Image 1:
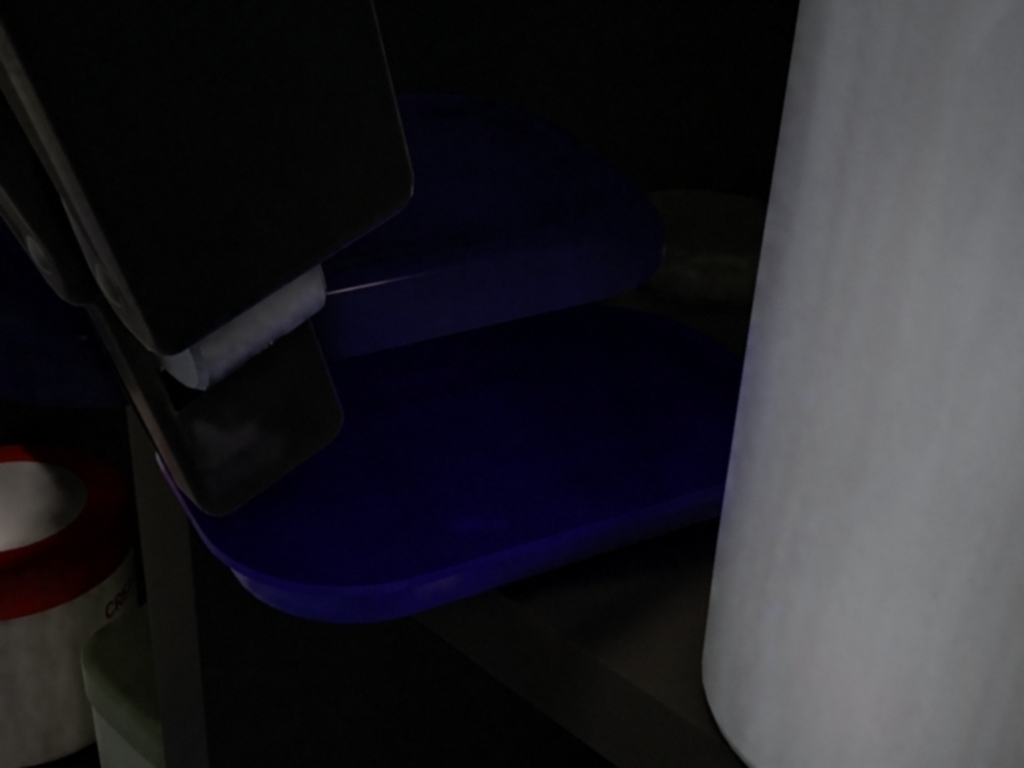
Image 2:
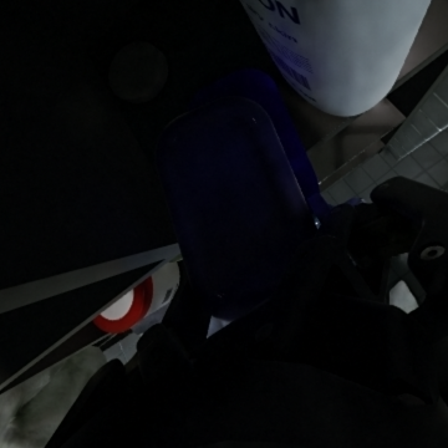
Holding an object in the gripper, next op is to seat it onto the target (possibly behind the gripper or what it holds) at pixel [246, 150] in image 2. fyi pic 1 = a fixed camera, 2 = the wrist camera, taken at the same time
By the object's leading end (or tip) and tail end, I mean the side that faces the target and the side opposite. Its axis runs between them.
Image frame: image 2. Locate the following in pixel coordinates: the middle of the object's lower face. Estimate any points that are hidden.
(233, 201)

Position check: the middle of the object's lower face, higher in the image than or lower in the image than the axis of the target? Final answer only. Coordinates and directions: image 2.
Lower

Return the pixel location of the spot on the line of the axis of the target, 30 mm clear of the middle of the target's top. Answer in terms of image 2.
(230, 143)

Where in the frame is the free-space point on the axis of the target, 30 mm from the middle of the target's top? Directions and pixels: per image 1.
(502, 257)

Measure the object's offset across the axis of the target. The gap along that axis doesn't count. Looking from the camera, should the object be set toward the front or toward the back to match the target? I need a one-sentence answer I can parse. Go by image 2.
It should be set toward the back.

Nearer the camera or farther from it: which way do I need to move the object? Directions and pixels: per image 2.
Farther from it.

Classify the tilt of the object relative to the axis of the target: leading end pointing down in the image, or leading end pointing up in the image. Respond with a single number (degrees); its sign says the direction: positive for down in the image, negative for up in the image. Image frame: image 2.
2

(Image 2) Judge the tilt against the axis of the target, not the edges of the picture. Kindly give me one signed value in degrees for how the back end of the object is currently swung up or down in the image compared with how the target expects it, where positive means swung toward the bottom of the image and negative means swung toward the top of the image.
-2°

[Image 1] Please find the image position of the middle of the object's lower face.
(304, 233)

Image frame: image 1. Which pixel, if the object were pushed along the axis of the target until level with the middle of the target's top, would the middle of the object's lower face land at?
(310, 434)

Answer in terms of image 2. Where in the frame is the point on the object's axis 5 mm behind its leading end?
(230, 201)

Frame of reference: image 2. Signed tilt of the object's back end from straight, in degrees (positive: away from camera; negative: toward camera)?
-6°

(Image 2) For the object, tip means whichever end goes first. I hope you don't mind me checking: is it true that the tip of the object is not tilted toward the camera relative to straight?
Yes

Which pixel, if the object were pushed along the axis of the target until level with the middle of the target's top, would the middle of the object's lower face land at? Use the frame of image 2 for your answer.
(252, 200)

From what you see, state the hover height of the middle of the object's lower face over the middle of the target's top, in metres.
0.0359

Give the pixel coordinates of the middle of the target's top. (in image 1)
(494, 416)

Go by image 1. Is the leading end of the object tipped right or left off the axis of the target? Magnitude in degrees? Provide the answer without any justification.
1 degree left

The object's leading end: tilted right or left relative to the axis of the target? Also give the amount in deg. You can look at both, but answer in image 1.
1 degree left
